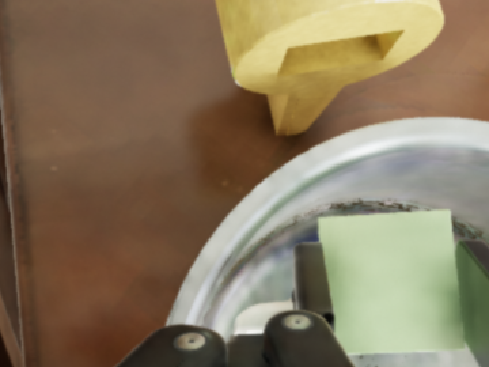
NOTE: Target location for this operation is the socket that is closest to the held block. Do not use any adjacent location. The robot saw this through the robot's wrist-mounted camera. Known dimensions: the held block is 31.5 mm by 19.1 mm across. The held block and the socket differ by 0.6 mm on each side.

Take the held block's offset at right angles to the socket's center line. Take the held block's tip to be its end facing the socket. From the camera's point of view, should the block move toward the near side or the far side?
Toward the far side.
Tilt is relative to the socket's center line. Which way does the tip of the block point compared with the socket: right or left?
Right
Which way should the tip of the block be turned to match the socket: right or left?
Left
